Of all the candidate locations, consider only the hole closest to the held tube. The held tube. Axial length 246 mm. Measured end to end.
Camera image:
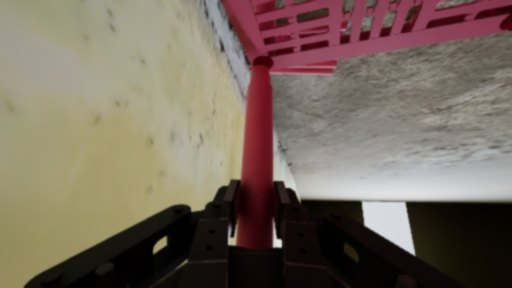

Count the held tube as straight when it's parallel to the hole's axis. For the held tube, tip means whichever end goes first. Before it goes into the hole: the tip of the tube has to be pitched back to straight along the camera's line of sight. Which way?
Toward the lens

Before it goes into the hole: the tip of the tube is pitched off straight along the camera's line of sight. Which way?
Away from the lens

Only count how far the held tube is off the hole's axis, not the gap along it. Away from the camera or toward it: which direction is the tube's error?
Away from the camera.

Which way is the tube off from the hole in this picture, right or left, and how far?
Left, 2 mm

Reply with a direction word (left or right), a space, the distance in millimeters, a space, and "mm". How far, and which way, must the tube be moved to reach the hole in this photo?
right 2 mm
